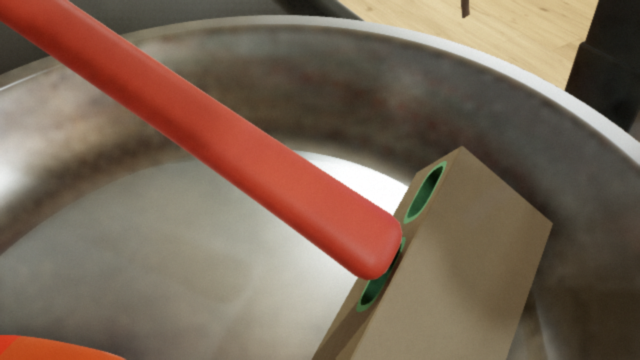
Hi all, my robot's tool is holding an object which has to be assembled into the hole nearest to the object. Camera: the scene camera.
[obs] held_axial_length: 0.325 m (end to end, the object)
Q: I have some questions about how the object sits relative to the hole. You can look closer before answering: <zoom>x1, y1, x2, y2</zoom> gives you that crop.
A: <zoom>150, 60, 450, 360</zoom>
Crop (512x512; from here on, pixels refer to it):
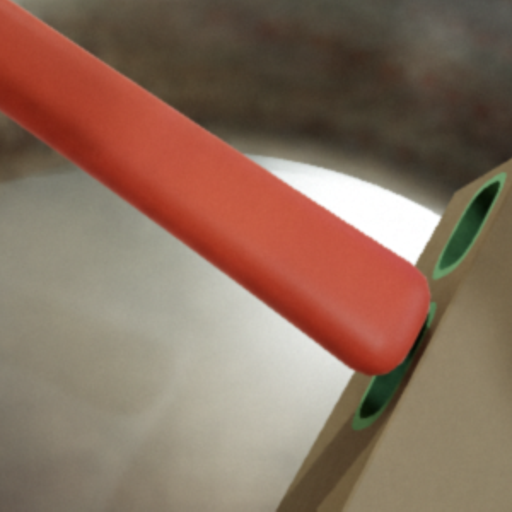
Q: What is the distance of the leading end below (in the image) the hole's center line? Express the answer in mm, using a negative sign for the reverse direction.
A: -5
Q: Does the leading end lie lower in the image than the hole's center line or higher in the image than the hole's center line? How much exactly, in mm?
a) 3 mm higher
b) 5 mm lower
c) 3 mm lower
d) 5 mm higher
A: d
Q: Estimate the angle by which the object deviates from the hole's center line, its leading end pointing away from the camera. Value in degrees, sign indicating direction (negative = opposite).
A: -5
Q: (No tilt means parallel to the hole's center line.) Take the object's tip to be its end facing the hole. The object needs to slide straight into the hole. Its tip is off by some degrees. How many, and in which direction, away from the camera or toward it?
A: 5 degrees, toward the camera.
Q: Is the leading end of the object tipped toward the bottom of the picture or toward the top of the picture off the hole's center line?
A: up
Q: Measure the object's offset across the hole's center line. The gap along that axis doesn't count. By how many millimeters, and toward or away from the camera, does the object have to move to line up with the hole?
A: 5 mm away from the camera.
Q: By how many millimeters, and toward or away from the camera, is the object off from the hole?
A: 5 mm toward the camera.
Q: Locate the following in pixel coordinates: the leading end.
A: [413, 336]
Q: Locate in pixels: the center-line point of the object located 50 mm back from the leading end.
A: [149, 153]
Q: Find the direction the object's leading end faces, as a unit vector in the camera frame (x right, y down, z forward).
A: [0.82, 0.57, 0.04]
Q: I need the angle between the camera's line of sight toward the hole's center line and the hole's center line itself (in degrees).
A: 71°
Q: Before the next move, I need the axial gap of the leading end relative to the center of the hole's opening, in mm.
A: 2 mm
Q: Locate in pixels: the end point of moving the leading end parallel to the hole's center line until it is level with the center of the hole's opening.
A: [423, 345]
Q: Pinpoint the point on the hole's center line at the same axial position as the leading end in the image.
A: [384, 355]
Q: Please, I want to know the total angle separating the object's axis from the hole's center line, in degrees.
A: 7°
